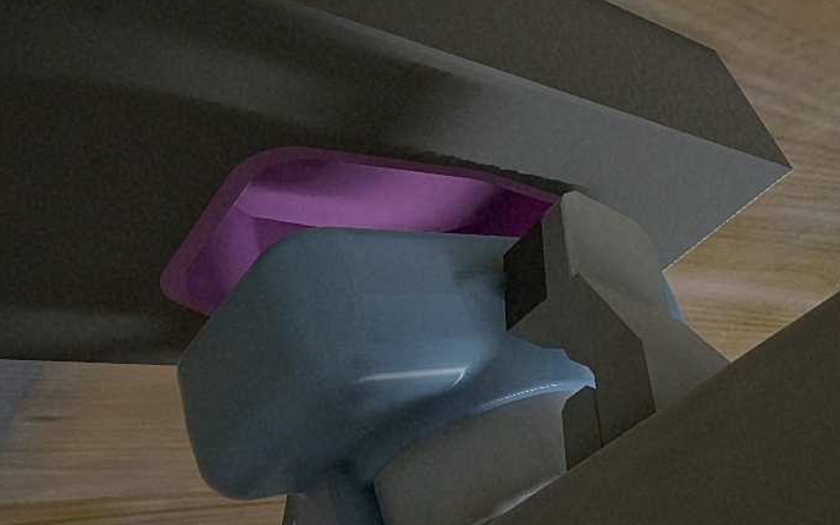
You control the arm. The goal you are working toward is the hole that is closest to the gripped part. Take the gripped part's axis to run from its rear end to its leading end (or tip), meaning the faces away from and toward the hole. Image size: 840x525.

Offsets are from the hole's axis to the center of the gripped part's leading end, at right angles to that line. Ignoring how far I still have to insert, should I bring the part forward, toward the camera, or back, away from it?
I should bring it back.
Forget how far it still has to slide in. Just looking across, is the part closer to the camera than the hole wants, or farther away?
closer
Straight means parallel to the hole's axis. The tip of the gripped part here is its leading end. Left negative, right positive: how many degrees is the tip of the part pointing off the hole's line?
-5°
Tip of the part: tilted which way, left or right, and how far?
5° to the left
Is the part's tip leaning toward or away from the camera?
It's leaning toward the camera.
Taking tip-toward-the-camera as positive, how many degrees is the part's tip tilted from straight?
4 degrees
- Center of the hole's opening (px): (411, 266)
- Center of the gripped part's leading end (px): (426, 306)
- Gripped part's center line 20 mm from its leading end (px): (466, 411)
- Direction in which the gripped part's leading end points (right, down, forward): [-0.36, -0.77, 0.53]
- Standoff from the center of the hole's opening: 16.0 mm
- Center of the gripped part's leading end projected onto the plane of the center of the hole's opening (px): (406, 233)
